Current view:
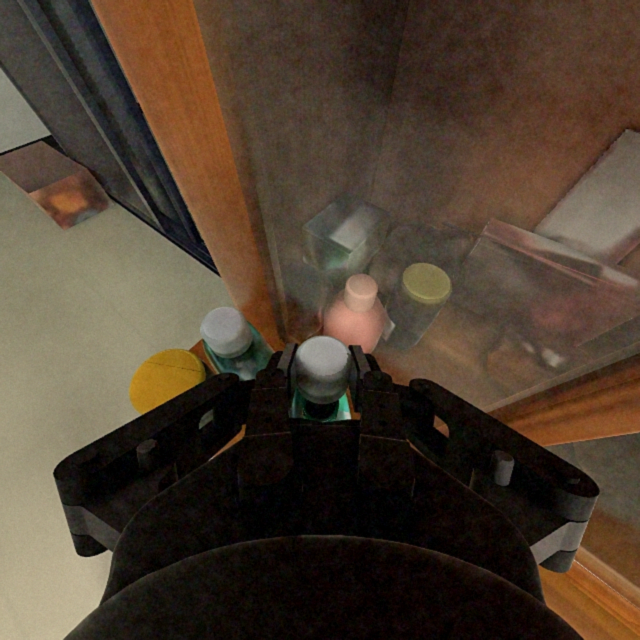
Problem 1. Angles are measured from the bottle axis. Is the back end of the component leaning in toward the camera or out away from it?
away
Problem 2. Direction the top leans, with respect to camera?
Away from the camera.
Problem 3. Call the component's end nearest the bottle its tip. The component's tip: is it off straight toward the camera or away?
Toward, by 13°.
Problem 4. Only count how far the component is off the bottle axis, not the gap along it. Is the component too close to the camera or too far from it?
Too far
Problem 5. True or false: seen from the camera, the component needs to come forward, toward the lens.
True
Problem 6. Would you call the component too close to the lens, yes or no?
No
